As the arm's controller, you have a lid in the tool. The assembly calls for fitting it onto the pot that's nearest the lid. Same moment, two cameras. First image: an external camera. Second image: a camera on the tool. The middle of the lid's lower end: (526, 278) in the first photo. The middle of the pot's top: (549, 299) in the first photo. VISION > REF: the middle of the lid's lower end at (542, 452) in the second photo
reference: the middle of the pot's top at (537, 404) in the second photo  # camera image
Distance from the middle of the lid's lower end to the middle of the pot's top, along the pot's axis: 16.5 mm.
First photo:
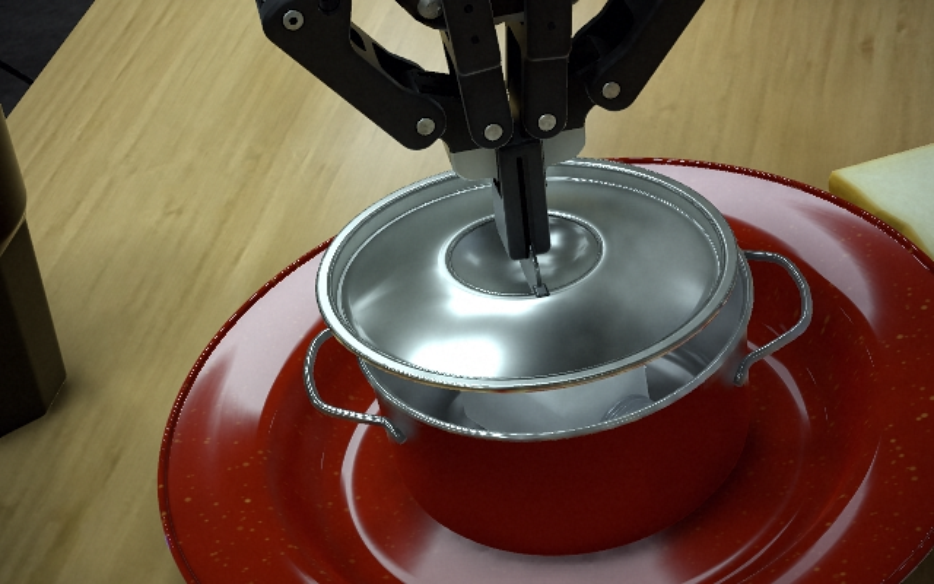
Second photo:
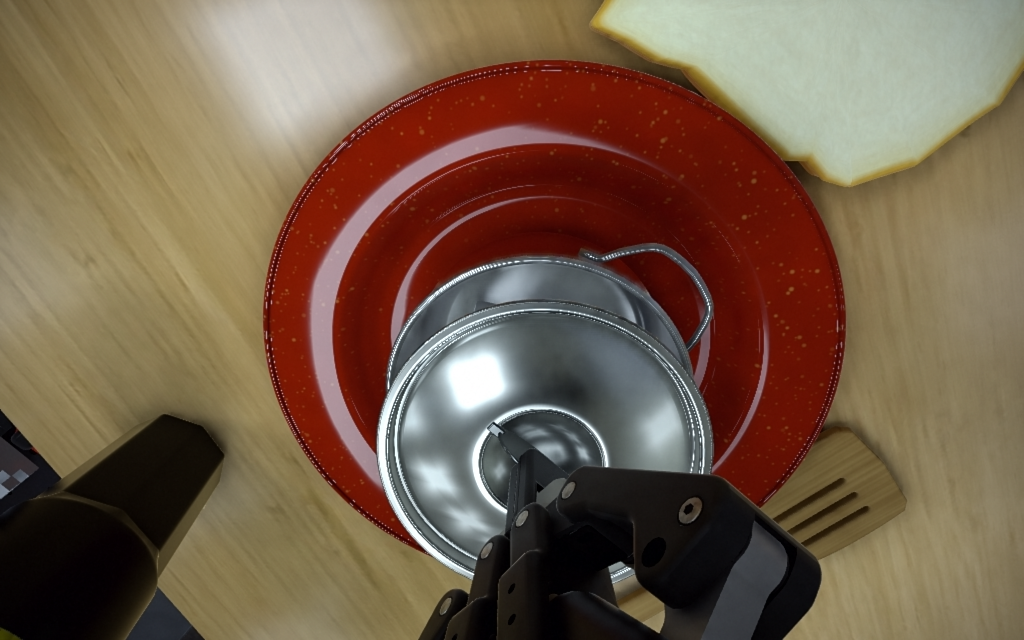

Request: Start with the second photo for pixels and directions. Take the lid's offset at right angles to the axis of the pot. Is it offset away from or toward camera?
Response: Away

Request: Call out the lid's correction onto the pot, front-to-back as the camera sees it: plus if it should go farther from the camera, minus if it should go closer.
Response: -10.5 mm

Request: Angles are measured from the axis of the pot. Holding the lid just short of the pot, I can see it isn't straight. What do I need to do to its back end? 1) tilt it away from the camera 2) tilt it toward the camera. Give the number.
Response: 1

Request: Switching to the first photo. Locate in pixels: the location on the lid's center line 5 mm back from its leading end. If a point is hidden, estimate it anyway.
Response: (525, 263)

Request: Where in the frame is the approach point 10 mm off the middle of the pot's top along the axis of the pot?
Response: (545, 273)

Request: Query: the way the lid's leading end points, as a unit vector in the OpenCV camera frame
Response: [0.10, 0.83, 0.55]

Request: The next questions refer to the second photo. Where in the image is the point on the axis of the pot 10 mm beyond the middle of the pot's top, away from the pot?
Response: (537, 419)

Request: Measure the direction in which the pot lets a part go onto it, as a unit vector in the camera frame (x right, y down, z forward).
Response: [0.05, -0.40, 0.91]

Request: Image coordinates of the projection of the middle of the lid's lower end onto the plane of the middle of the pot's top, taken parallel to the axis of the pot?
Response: (542, 427)

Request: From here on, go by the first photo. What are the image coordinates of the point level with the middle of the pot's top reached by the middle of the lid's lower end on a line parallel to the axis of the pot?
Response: (534, 321)

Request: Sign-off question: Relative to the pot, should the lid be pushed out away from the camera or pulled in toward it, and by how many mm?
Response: Out away from the camera, 9.2 mm

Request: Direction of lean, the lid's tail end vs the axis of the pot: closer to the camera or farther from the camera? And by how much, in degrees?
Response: 4 degrees farther

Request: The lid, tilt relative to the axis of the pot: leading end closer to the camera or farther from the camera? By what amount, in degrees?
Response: 4 degrees closer
